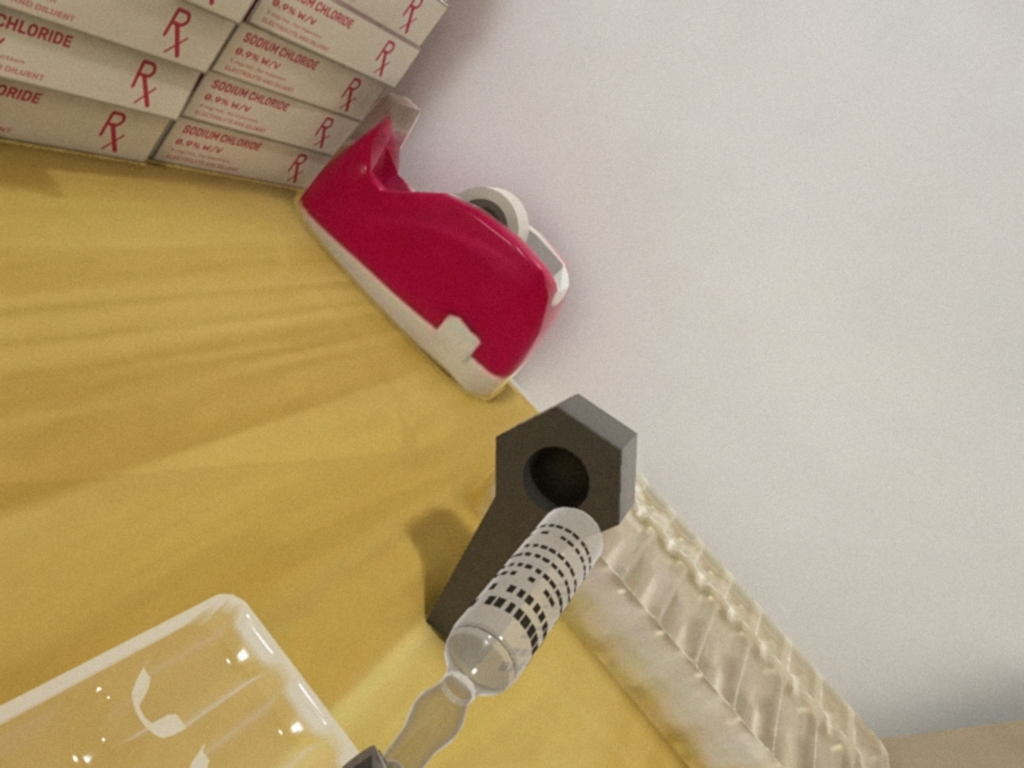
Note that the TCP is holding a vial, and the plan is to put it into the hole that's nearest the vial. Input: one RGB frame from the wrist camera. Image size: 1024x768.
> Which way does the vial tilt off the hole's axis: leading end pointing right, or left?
Right
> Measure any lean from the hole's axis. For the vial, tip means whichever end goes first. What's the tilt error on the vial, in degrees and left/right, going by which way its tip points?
7° right
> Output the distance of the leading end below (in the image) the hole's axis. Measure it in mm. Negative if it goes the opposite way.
11.8
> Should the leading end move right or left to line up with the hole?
Left
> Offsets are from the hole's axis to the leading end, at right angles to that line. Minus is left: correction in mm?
-8.1 mm
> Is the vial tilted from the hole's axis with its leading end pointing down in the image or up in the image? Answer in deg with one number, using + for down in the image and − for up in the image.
-13
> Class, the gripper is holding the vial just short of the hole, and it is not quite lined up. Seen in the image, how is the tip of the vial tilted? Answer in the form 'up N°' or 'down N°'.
up 13°
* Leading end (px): [574, 533]
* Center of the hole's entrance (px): [555, 480]
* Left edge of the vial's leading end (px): [544, 527]
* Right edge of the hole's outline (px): [589, 484]
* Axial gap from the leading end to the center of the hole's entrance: 7.9 mm
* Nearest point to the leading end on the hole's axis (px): [546, 488]
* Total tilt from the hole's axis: 14°
